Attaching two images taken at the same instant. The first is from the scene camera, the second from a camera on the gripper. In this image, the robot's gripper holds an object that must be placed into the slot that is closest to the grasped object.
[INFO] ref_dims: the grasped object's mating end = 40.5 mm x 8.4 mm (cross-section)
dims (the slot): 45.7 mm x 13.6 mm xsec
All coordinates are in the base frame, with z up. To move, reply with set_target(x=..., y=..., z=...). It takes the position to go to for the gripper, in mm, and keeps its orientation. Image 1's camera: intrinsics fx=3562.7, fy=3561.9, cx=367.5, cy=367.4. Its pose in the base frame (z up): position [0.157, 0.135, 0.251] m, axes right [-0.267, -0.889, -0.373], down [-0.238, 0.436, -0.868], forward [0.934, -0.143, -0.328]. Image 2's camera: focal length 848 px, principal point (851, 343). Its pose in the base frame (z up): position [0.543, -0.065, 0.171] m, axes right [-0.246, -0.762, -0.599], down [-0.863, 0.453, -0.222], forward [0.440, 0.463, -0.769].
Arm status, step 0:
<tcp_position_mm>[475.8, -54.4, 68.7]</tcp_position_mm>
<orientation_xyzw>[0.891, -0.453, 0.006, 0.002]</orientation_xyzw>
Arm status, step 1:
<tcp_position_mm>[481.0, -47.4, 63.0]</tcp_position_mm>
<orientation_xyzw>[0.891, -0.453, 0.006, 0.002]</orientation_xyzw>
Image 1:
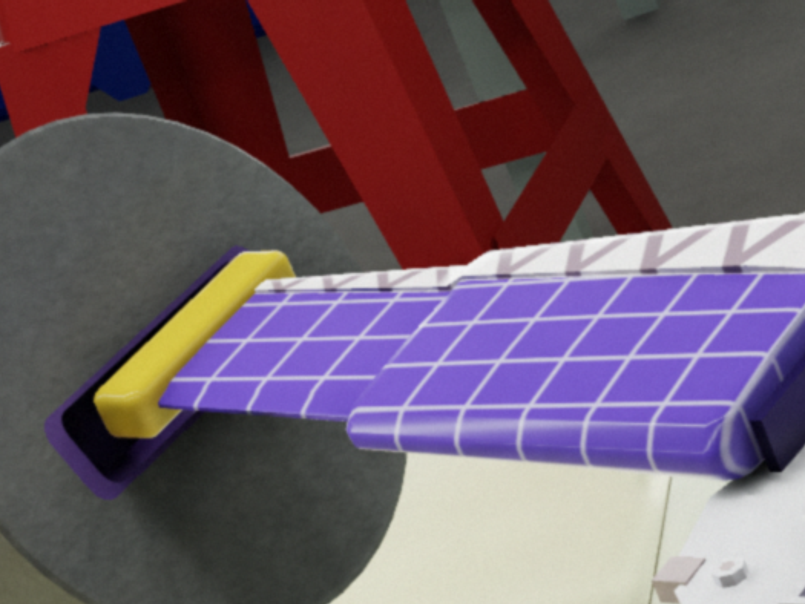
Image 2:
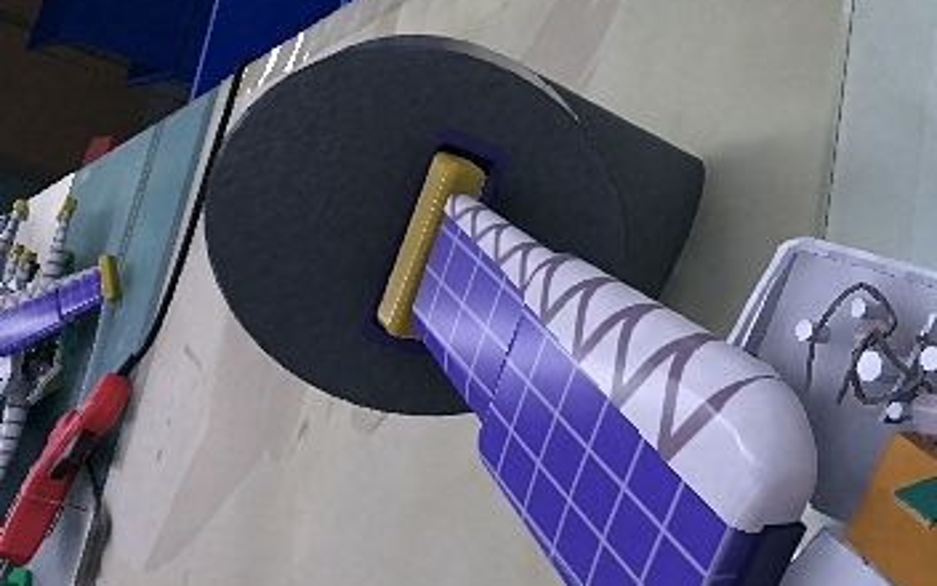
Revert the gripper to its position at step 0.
set_target(x=475.8, y=-54.4, z=68.7)
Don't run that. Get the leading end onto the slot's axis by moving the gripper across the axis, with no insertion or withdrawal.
set_target(x=479.5, y=-47.2, z=59.9)
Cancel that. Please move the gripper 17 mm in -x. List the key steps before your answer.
Now at [481.0, -47.4, 63.0]
Move by [-17.0, 0.0, 0.0]
x: 481.0 - 17.0 = 464.0
y: -47.4 + 0.0 = -47.4
z: 63.0 + 0.0 = 63.0
Answer: set_target(x=464.0, y=-47.4, z=63.0)
